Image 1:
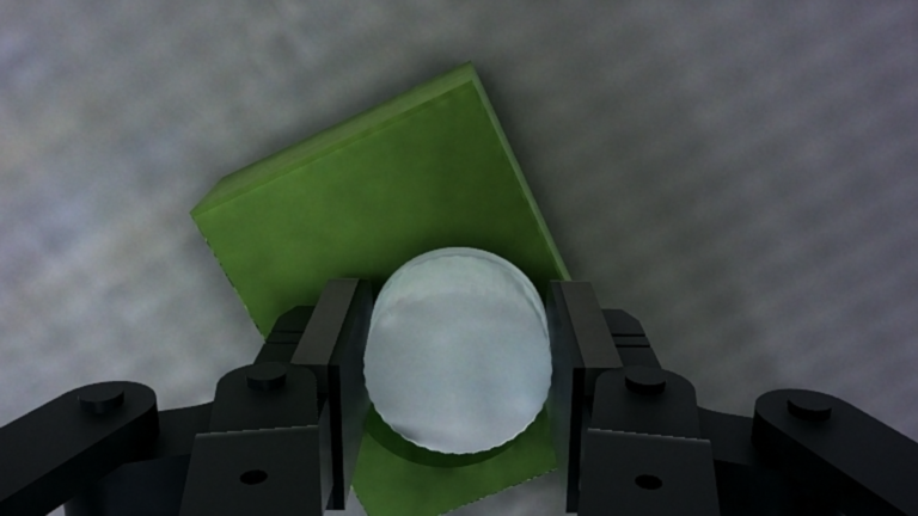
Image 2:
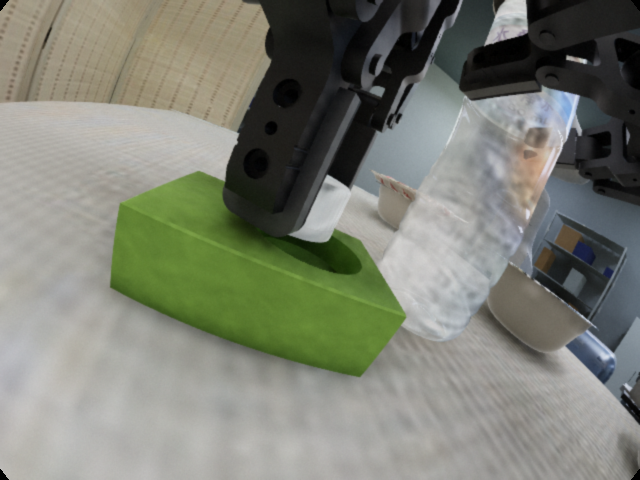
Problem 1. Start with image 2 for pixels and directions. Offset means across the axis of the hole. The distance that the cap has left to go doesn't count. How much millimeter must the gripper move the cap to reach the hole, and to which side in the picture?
9 mm to the right

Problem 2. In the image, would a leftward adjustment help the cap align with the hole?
No

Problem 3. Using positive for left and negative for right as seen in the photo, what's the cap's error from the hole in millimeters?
+9 mm

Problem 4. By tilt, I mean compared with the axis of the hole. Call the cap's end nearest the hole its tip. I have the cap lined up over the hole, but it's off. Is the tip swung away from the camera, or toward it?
Away from the camera.

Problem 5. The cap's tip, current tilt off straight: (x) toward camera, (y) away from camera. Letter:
y

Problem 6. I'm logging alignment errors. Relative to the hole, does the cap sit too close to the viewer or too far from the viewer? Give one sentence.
It sits too far from the viewer.
